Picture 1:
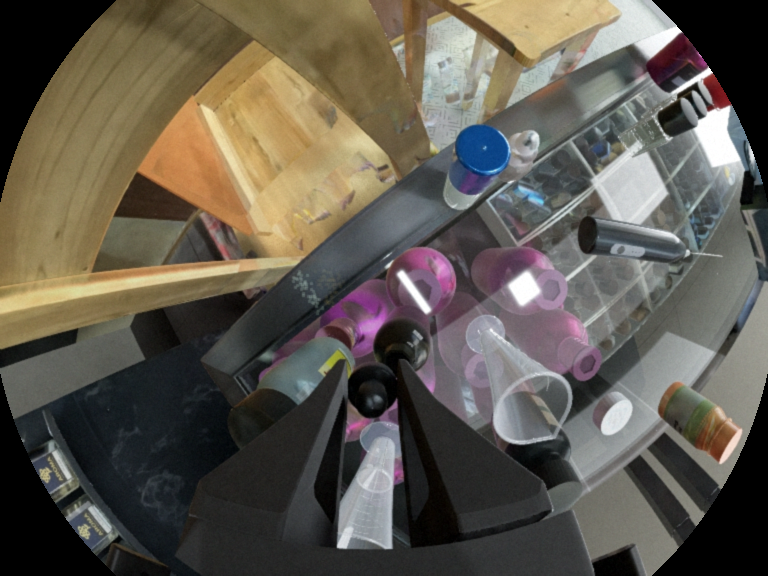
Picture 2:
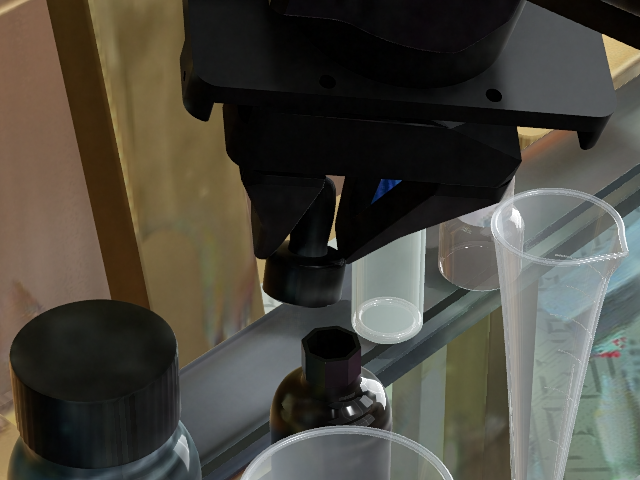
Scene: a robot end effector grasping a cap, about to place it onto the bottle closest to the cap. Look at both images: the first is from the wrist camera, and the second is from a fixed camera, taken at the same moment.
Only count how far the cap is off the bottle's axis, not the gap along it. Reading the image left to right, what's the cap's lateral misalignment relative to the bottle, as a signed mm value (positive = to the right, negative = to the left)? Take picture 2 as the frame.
-8 mm
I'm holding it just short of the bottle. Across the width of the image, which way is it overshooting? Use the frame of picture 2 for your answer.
To the left.
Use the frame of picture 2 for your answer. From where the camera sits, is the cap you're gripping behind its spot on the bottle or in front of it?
In front
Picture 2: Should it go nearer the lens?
No
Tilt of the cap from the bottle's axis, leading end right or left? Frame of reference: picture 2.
left
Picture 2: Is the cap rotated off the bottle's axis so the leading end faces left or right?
left
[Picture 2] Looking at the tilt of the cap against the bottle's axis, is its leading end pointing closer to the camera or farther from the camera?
closer
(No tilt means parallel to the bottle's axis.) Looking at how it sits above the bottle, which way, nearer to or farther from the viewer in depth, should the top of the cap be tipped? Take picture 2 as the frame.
Toward the viewer
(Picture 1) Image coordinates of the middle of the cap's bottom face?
(372, 384)
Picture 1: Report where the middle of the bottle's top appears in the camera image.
(396, 364)
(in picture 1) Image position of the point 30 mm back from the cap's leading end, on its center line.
(371, 403)
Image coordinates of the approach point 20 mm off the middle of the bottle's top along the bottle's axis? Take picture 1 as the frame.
(391, 381)
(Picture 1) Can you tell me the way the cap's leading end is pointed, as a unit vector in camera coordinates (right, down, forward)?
[-0.03, 0.12, 0.99]
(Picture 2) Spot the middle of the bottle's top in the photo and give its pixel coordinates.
(331, 343)
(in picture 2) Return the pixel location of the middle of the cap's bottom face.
(301, 295)
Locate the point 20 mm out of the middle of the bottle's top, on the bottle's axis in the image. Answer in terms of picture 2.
(331, 286)
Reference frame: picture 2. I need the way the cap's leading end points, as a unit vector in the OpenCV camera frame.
[-0.13, 0.94, 0.32]
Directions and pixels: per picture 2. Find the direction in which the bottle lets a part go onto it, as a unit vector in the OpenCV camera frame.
[0.00, 0.82, 0.57]
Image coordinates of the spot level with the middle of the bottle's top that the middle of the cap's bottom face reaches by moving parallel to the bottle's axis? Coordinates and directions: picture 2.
(301, 351)
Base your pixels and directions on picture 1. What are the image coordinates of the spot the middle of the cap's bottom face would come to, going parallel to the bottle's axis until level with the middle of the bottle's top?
(380, 367)
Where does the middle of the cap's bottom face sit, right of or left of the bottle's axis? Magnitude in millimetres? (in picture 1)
left, 8 mm
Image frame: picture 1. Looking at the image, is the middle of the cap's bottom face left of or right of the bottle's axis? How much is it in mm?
left, 8 mm
